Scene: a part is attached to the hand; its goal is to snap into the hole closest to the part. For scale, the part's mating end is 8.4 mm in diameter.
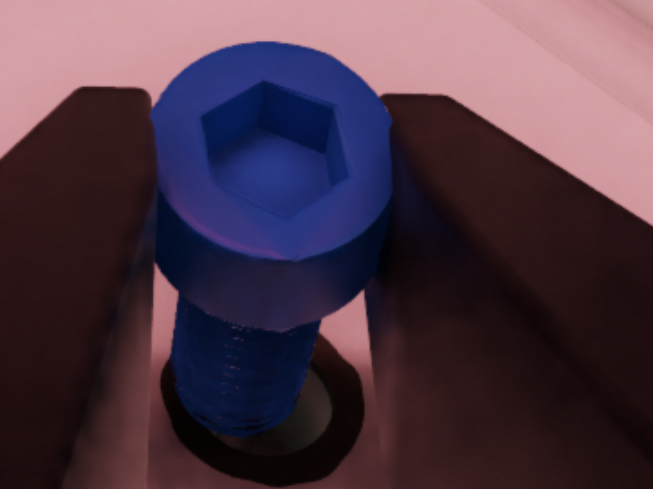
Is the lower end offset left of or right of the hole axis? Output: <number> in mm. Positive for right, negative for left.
-2

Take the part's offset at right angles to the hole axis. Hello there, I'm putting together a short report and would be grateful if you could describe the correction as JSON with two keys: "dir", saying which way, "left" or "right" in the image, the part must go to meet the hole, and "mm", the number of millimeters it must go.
{"dir": "right", "mm": 2}

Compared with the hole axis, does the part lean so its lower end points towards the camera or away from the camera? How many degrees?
Away, 14.1°

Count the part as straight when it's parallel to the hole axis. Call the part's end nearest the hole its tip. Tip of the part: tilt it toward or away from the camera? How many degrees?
Toward, 14.1°

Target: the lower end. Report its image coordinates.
(236, 372)

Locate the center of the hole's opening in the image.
(262, 395)

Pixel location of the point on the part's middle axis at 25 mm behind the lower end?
(269, 177)

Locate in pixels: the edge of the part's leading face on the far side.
(245, 310)

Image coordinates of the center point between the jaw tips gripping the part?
(229, 181)

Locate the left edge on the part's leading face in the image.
(168, 360)

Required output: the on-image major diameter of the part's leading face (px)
137 px

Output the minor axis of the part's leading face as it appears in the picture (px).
124 px

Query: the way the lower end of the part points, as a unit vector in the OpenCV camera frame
[0.00, 0.61, 0.79]

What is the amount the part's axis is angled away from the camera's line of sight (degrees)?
23.6°

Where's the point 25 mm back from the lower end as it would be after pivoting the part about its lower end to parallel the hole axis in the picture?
(276, 84)

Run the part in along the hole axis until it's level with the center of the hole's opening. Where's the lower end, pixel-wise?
(233, 394)
